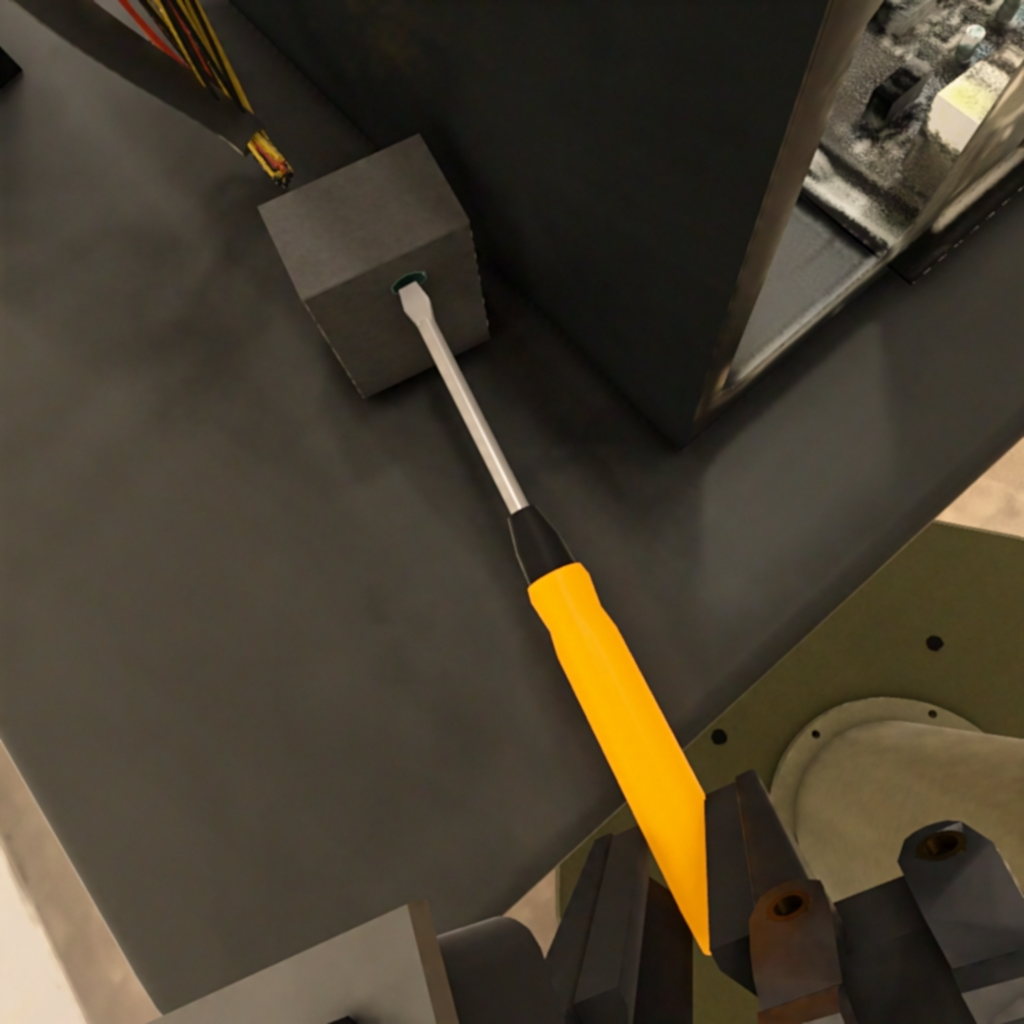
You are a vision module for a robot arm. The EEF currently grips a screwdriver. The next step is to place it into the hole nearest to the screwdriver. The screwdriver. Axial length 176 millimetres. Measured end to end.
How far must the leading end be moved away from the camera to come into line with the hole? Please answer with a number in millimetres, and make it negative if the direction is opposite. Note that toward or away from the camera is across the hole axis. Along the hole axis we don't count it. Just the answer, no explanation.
2
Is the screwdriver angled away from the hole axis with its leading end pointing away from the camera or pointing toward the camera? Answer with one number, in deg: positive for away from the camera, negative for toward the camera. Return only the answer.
1.5
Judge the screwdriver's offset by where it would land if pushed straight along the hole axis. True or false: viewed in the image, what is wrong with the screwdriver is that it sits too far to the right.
False
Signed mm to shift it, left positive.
-1 mm
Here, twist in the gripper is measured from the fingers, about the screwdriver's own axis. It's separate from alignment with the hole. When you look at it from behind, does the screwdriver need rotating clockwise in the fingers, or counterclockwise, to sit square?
counterclockwise
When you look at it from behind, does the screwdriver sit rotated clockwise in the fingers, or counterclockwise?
clockwise
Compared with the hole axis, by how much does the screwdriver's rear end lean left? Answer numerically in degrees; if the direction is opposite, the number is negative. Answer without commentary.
0.8
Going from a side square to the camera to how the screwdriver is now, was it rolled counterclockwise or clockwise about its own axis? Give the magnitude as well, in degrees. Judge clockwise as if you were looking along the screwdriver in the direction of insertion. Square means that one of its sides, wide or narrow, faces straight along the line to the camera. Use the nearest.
Counterclockwise, 2.3°
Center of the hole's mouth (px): (409, 282)
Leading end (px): (407, 286)
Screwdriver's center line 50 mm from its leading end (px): (483, 435)
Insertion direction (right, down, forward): [-0.45, -0.86, 0.26]
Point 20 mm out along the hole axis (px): (439, 339)
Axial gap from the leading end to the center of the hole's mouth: 2 mm
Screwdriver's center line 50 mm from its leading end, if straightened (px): (486, 436)
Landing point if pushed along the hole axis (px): (404, 281)
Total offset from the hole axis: 2 mm
